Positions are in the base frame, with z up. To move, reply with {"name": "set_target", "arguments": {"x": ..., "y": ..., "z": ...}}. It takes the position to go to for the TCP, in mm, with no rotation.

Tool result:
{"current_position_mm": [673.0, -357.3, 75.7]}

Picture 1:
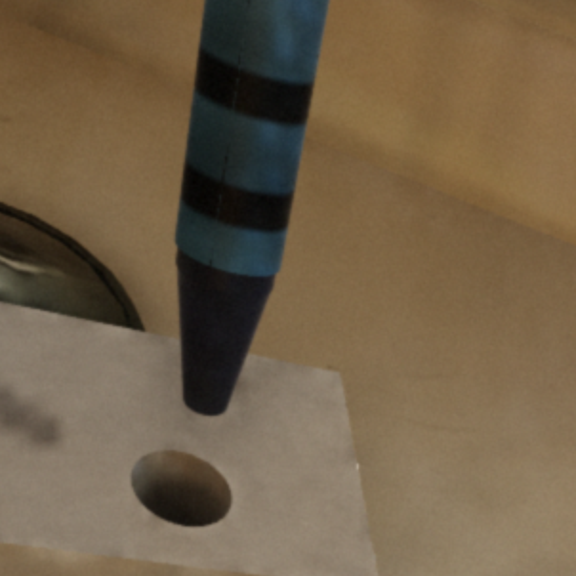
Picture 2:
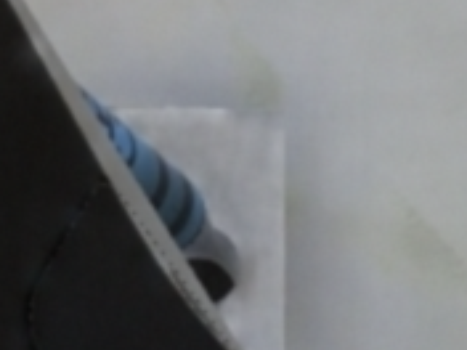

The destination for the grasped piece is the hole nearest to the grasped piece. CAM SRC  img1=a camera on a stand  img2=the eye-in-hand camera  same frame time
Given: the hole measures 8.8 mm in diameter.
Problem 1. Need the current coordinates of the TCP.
[673.0, -357.3, 75.7]
